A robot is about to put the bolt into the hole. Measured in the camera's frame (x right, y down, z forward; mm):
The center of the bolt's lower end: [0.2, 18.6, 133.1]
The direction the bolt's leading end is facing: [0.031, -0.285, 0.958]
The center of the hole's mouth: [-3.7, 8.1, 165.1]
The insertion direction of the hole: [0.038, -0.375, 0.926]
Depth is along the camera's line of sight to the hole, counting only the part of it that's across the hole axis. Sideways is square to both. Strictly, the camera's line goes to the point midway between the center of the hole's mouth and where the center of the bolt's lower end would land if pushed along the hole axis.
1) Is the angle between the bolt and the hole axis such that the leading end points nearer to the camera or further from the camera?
further

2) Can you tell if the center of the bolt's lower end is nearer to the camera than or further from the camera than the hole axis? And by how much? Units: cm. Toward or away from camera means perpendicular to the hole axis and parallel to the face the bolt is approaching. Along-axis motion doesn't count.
nearer, 0.27 cm

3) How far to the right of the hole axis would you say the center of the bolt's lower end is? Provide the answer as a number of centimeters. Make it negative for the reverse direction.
0.49
